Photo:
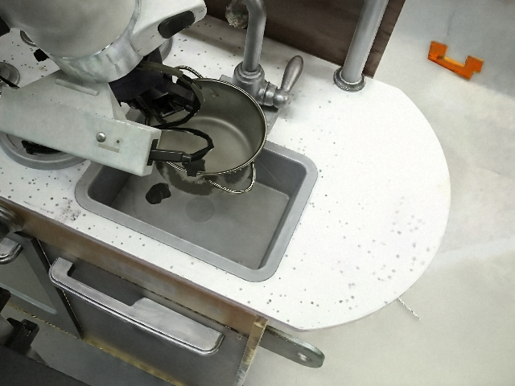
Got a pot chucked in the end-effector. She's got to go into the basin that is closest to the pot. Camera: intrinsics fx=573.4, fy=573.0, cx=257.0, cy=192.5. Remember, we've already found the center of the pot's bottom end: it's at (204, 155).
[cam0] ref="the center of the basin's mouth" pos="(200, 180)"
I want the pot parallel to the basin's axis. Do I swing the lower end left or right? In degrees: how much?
Right, 1 degree
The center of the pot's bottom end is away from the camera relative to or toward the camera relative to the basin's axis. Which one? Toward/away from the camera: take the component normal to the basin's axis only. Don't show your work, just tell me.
Away
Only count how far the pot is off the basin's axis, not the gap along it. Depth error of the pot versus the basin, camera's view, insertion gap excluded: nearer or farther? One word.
farther
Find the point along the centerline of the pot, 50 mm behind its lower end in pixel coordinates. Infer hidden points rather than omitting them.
(206, 130)
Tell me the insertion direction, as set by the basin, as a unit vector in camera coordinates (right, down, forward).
[-0.11, 0.51, 0.85]
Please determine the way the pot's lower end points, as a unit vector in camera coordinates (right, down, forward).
[-0.13, 0.50, 0.86]
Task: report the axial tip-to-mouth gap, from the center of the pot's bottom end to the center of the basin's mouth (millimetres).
32 mm
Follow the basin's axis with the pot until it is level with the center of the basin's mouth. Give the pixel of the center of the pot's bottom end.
(203, 170)
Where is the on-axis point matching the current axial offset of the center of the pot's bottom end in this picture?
(201, 165)
